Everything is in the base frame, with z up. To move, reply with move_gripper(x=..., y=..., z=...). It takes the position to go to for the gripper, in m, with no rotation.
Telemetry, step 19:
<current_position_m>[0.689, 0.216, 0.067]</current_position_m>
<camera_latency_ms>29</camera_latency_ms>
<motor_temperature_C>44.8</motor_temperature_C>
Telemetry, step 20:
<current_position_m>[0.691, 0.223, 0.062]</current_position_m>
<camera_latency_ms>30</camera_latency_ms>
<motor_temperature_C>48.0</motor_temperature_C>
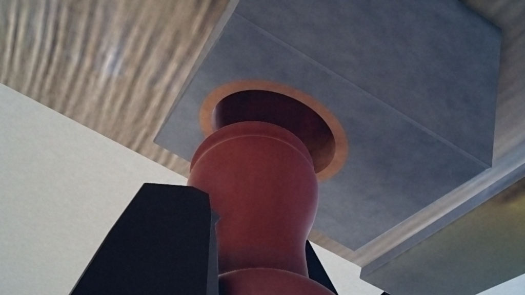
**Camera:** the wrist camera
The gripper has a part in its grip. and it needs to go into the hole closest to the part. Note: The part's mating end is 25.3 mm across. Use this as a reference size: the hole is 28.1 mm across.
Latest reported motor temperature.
48.0 C

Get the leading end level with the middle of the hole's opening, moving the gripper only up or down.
move_gripper(x=0.691, y=0.223, z=0.049)
